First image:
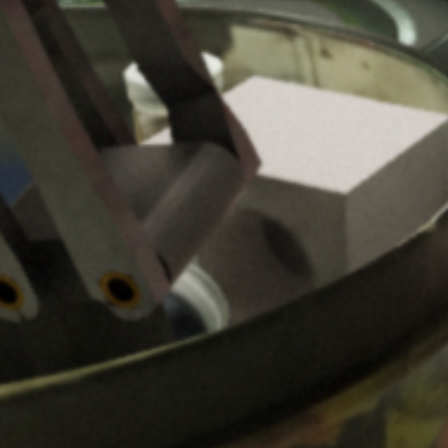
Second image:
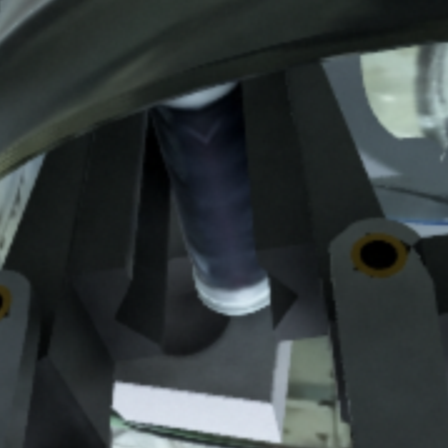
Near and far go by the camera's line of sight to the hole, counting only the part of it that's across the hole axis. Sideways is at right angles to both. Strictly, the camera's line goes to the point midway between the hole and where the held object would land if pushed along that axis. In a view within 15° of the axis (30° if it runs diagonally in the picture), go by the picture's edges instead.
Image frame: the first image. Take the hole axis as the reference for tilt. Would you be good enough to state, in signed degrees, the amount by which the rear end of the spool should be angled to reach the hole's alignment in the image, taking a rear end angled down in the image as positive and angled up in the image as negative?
-17°
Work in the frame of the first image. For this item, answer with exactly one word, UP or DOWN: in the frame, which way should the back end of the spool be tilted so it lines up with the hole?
UP
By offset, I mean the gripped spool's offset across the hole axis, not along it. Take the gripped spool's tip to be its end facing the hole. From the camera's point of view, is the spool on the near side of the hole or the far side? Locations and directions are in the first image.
The far side.
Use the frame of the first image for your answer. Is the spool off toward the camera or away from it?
away
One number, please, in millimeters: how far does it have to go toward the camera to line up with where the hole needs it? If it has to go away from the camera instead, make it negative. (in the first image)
+13 mm
